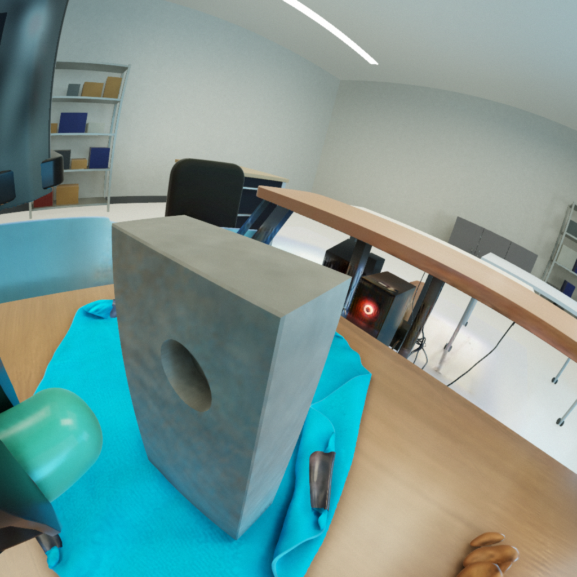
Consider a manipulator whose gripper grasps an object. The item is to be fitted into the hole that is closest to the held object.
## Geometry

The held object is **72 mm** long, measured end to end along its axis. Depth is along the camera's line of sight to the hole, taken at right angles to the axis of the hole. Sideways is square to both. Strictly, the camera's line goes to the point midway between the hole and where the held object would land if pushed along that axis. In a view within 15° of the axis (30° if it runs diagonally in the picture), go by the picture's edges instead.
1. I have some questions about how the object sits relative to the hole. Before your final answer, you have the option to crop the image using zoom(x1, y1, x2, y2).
zoom(0, 190, 330, 520)
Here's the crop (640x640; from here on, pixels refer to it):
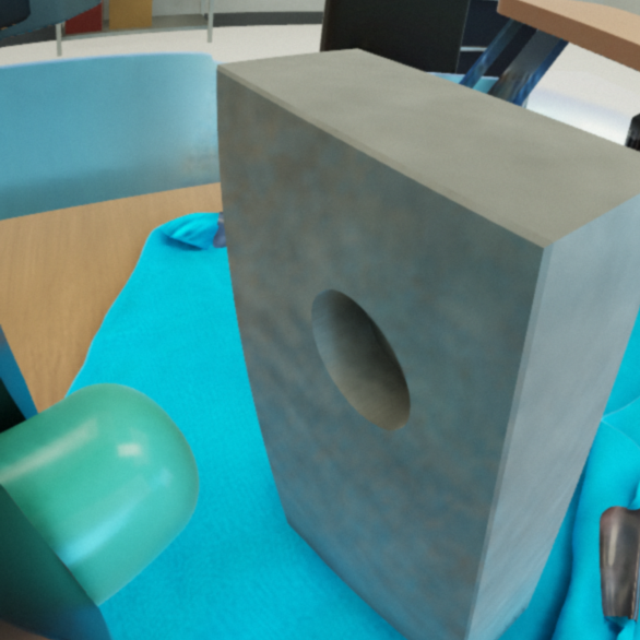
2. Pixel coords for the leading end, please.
(186, 440)
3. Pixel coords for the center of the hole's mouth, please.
(356, 362)
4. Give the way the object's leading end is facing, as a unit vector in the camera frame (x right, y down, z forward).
[0.66, -0.28, 0.69]
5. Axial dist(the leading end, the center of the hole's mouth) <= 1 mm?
No
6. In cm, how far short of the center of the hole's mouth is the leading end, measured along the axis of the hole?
2.83 cm
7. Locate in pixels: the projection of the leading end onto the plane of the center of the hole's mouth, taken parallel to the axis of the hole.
(347, 356)
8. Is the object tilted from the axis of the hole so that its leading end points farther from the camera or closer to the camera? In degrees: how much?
Closer, 9 degrees
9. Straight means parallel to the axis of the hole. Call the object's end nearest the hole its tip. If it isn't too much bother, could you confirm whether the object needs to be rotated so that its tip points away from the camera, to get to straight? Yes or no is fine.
Yes
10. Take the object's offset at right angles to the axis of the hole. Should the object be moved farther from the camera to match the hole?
No
